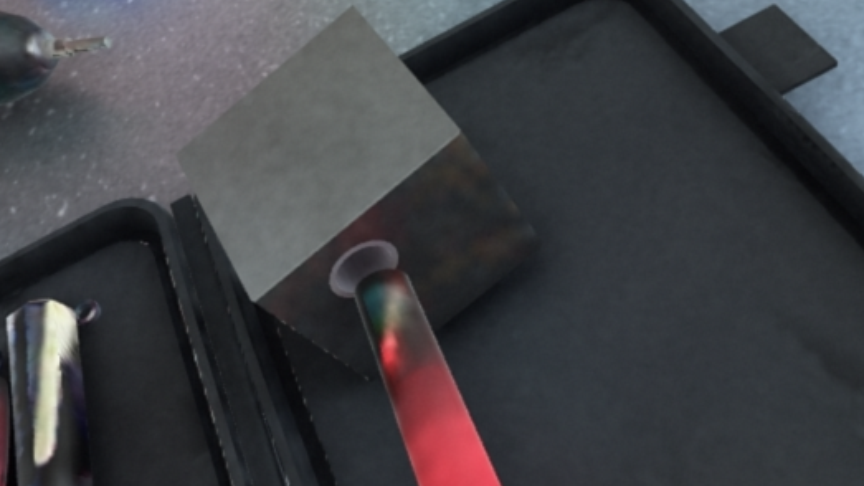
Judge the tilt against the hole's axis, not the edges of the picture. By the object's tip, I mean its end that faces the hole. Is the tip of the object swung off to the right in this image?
Yes.
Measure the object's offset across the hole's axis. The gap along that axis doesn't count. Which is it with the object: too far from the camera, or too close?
Too close to the camera, 8.0 mm.
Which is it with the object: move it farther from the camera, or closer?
Move it farther from the camera, 8.0 mm.
